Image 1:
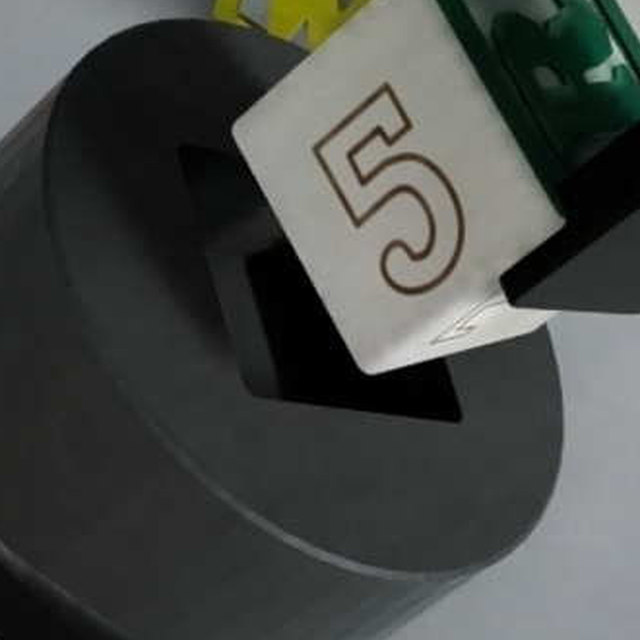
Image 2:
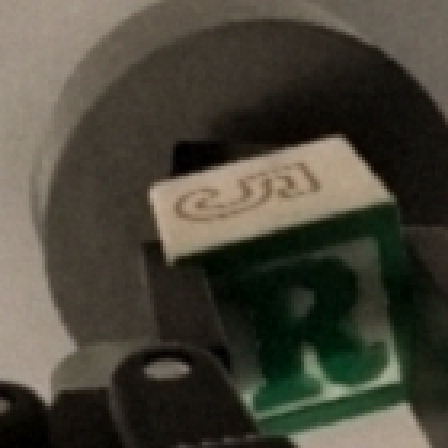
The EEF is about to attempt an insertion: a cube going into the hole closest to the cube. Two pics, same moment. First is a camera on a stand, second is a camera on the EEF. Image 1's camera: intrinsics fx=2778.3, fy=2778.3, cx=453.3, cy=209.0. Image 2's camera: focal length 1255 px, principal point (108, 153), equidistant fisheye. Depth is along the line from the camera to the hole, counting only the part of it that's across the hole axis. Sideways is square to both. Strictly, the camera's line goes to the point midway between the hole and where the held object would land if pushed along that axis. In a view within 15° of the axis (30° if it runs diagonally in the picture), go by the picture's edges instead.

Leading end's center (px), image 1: (383, 233)
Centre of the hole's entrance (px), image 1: (321, 284)
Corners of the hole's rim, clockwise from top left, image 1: (174, 141), (388, 183), (466, 424), (246, 398)
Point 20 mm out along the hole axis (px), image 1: (436, 187)
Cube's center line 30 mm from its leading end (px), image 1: (572, 81)
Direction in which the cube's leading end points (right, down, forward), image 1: [-0.64, 0.51, 0.57]
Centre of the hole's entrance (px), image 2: (262, 237)
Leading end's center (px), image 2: (266, 249)
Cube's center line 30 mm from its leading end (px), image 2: (303, 330)
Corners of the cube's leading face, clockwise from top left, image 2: (146, 184), (343, 132), (379, 310), (192, 360)
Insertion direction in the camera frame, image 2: [-0.06, -0.28, 0.96]
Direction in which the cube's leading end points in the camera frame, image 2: [-0.04, -0.28, 0.96]
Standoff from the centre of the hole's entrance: 13 mm
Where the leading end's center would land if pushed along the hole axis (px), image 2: (251, 221)
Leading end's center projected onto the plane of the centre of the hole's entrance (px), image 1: (307, 297)
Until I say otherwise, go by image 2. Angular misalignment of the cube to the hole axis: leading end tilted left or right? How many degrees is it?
Right, 1 degree
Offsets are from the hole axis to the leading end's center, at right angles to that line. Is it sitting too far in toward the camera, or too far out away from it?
Too far in toward the camera
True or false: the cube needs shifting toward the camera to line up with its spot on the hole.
False
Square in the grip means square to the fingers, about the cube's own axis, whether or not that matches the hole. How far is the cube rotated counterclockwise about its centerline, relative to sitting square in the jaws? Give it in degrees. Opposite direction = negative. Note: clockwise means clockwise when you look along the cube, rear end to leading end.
+13
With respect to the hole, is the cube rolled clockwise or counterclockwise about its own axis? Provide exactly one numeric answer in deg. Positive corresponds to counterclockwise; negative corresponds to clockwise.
+18
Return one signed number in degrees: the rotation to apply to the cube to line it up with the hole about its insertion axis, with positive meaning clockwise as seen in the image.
18
